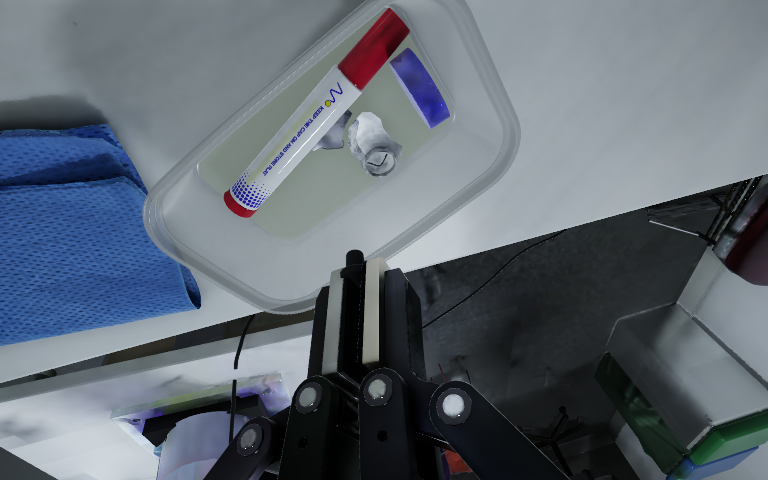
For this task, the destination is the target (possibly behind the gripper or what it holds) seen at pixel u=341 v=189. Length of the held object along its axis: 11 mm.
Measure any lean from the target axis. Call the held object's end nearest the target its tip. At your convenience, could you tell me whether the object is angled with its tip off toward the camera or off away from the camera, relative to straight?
Toward
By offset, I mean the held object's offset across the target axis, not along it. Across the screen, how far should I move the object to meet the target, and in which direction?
1.4 mm to the right
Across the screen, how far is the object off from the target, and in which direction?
1.4 mm to the left
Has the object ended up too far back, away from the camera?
No
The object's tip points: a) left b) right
b
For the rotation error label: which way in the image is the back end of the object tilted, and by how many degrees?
Left, 9°
